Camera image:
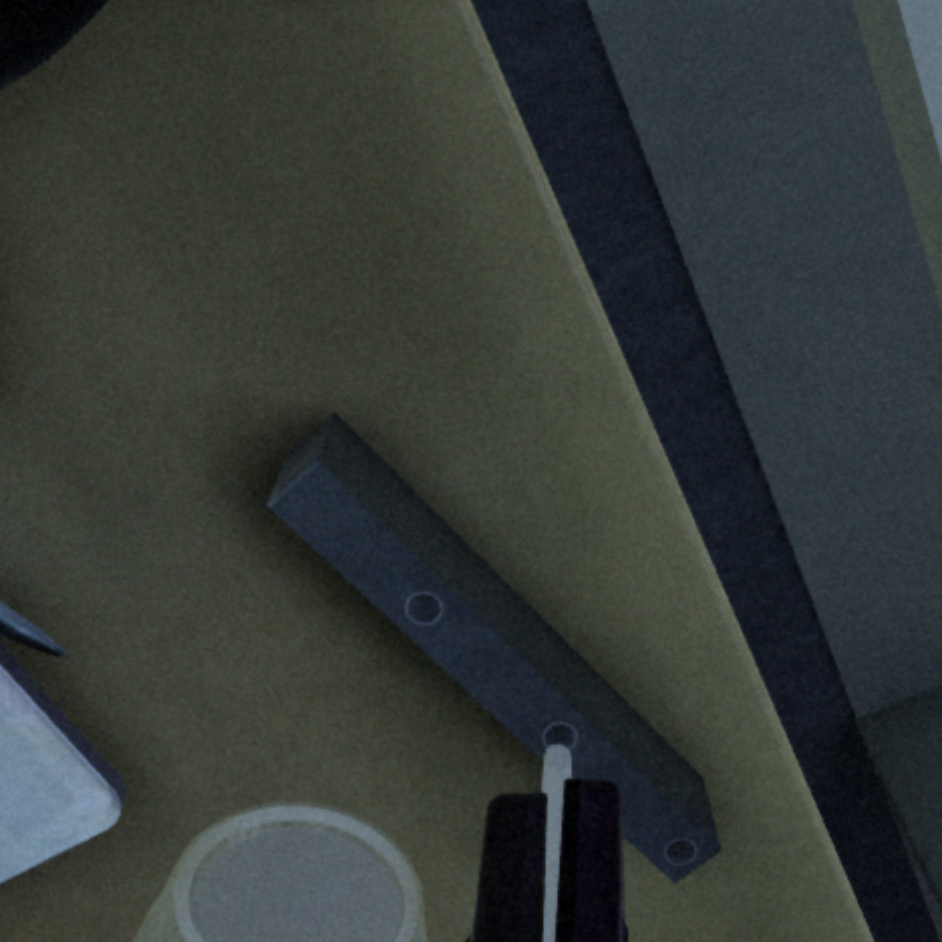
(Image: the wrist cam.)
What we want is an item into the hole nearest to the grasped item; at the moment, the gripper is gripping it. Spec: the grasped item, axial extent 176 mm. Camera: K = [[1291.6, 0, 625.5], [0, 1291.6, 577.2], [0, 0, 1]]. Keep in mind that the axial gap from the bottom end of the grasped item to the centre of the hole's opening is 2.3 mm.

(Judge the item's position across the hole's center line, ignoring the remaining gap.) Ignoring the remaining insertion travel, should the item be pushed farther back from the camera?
No.

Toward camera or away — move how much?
3.7 mm toward the camera.

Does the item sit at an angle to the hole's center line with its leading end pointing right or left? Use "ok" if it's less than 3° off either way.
ok

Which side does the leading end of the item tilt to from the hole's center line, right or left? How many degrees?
Right, 1°

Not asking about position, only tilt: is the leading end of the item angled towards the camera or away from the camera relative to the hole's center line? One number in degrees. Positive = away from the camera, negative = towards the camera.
23

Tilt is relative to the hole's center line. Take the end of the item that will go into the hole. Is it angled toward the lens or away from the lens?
Away from the lens

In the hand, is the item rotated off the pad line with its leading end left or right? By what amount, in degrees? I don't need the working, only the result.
Left, 1°
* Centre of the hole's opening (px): (559, 737)
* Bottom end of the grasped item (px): (557, 757)
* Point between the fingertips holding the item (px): (557, 838)
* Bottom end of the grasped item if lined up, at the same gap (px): (560, 742)
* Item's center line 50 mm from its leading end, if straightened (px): (569, 906)
